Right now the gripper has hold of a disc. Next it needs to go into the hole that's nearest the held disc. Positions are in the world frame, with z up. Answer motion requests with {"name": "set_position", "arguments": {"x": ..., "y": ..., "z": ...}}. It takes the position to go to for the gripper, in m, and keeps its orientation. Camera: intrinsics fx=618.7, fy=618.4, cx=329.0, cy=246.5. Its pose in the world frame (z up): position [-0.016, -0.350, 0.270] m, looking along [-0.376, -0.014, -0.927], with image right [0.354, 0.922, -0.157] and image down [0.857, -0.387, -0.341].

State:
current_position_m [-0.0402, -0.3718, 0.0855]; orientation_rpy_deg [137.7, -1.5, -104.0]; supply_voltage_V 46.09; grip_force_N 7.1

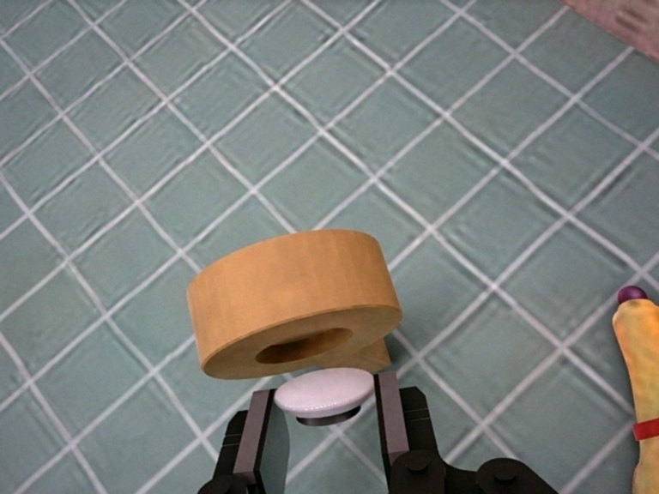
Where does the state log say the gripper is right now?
[-0.0402, -0.3718, 0.0855]
